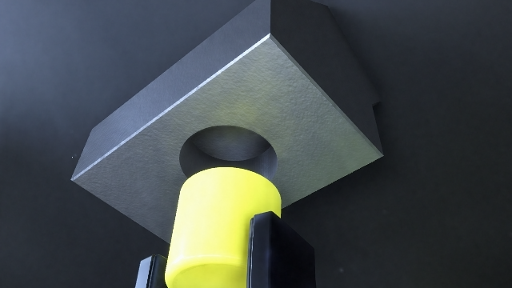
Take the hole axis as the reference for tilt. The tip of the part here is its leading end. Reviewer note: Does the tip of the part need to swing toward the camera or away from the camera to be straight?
The tip needs to swing 4° away from the camera.
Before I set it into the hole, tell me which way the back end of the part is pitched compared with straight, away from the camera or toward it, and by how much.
Away from the camera by 4°
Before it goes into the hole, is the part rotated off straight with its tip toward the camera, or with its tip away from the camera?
It's rotated with its tip toward the camera.
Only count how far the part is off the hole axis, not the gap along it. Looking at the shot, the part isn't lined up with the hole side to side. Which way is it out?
Right
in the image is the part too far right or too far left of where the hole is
too far right
